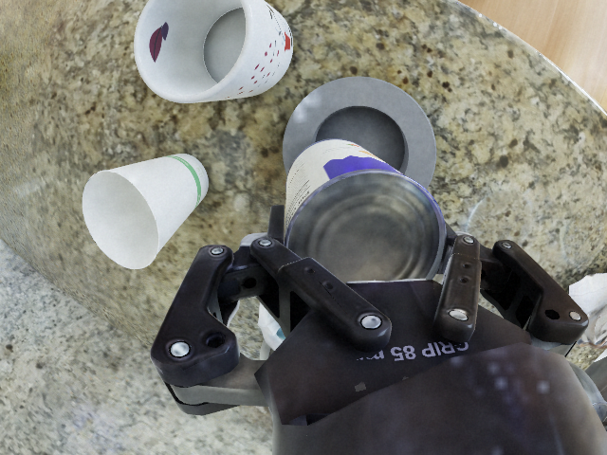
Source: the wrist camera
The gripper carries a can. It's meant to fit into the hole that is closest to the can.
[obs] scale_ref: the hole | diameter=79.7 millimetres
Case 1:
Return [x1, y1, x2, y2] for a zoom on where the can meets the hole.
[220, 30, 490, 300]
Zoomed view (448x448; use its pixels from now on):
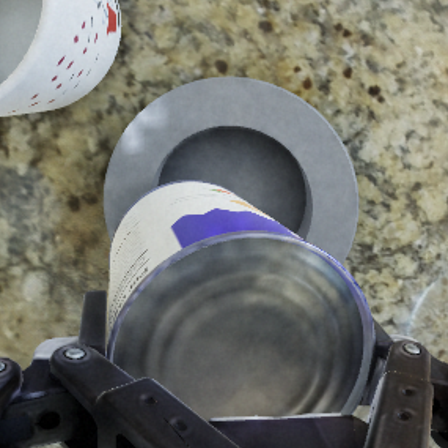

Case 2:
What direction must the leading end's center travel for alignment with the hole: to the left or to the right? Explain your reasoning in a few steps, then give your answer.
Leading end at (189, 260), hole at (230, 208)
Gap along the axis ≈ 18.2 mm
Pushed straight in, it lands at (193, 249)
Its miss has a component of 35.5 px to the left
Scale that way ≈ 2.04 px/mm
Offset = 35.5 / 2.04 = 17.4 mm
So: right

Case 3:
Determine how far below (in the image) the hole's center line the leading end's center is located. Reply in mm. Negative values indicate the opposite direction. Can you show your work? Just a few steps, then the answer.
Leading end at (189, 260), hole at (230, 208)
Gap along the axis ≈ 18.2 mm
Pushed straight in, it lands at (193, 249)
Its miss has a component of 43.3 px toward the bottom of the picture
Scale that way ≈ 1.98 px/mm
Offset = 43.3 / 1.98 = 21.9 mm
So: +21.9

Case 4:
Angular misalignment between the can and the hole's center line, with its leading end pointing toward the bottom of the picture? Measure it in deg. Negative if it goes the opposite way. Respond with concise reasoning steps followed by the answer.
Leading end at (189, 260)
50 mm back along its center line: (208, 295)
If it were straight, that would be at (176, 301)
The difference has a component of 6.6 px toward the top of the picture
At about 2.48 px/mm, that's 6.6 / 2.48 = 2.7 mm
Its back end leans asin(2.7 / 50) = 3° that way, so its leading end points toward the bottom of the picture
So: +3

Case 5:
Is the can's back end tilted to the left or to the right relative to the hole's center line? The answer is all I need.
right

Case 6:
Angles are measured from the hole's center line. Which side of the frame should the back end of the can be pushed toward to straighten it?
Left

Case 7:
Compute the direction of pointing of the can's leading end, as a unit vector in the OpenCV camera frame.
[-0.04, -0.39, 0.92]
